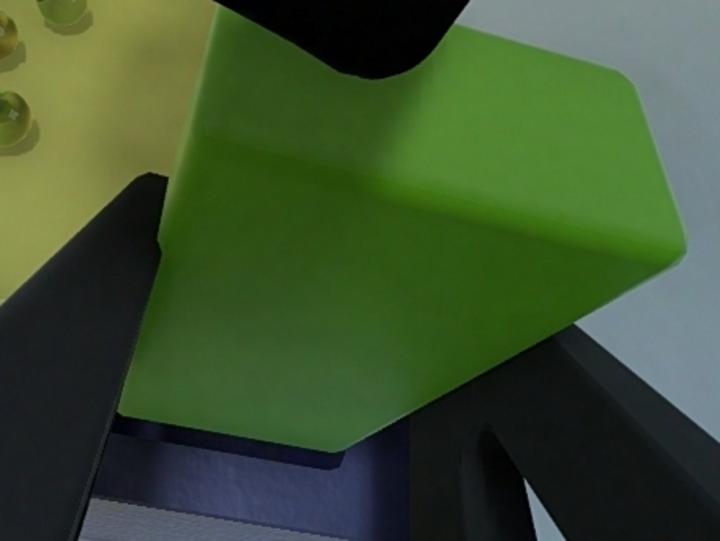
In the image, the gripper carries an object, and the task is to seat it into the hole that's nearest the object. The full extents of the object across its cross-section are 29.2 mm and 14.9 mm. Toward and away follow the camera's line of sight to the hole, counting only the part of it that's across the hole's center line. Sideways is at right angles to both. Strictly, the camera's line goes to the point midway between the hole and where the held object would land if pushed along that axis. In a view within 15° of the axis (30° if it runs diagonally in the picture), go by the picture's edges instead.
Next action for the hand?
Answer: Tilt the object's top 3° to the left, pivoting on its leading end. Then slide it straight in.
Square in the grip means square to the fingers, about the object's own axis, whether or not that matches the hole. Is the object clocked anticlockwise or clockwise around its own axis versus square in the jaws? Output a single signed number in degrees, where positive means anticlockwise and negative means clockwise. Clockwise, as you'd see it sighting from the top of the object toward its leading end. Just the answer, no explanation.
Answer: 1
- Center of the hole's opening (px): [232, 382]
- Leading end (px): [235, 374]
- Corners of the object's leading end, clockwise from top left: [136, 296], [344, 339], [341, 456], [107, 415]
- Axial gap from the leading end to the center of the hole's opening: 3 mm
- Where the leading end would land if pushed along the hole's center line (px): [231, 382]
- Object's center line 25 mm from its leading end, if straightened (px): [279, 296]
